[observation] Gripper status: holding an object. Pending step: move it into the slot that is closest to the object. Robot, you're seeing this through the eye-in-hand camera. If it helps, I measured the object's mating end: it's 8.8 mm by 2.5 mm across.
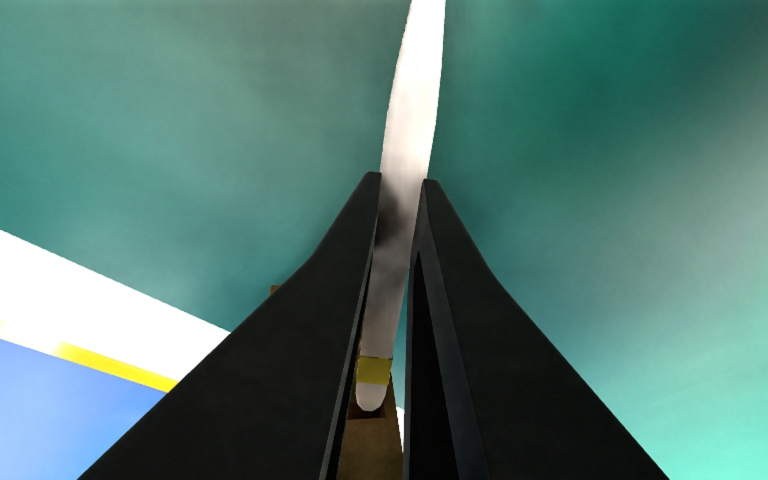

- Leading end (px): [368, 407]
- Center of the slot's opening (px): [364, 410]
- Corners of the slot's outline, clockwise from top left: [344, 403], [383, 401], [385, 417], [345, 419]
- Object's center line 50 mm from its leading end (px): [389, 247]
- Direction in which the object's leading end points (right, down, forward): [-0.11, 0.90, 0.42]
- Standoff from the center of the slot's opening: 0.0015 m
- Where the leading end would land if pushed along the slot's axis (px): [367, 410]
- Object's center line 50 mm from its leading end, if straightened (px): [392, 285]

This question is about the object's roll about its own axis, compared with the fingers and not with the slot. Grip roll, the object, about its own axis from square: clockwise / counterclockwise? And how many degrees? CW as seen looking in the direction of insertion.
Counterclockwise, 1 degree

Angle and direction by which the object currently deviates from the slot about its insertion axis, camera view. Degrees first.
9° clockwise

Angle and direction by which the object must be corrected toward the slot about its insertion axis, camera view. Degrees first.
9° counterclockwise

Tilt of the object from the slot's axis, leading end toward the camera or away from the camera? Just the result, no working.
Toward

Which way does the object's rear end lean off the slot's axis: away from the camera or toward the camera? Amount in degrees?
Away, 15 degrees
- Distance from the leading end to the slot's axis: 0.0008 m
